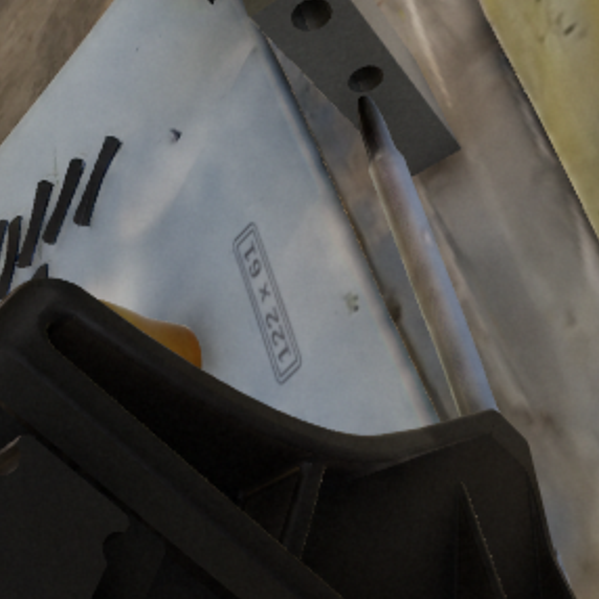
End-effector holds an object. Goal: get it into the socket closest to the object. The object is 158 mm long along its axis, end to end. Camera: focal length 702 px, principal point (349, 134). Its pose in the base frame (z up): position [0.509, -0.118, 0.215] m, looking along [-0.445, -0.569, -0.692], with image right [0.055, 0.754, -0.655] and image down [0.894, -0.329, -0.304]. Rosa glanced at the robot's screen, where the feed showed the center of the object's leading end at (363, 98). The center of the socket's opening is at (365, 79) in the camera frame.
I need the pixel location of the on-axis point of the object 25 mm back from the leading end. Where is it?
(388, 169)
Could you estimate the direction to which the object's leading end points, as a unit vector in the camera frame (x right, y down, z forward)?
[-0.26, -0.80, 0.54]
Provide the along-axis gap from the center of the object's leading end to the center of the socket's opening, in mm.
8.4
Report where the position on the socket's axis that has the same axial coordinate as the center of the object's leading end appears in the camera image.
(374, 99)
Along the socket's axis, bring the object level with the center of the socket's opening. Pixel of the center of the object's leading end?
(354, 78)
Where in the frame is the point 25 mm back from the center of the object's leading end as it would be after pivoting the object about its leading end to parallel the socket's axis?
(392, 164)
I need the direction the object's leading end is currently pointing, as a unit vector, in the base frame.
[-0.97, -0.25, 0.04]
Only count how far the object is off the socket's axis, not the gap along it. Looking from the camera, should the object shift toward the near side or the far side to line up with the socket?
Far side
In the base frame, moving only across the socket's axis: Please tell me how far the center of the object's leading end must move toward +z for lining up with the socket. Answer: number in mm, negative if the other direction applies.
-3.6
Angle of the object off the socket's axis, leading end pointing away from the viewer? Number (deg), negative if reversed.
-4
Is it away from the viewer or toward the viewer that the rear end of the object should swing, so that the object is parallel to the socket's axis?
toward
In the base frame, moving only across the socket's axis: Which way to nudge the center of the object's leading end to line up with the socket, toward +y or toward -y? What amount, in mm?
1.3 mm +y
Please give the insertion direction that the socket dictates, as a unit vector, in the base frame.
[-0.95, -0.32, 0.00]
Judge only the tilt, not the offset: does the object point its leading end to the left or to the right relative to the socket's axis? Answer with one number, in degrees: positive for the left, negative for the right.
-3
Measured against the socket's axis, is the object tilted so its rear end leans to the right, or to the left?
left
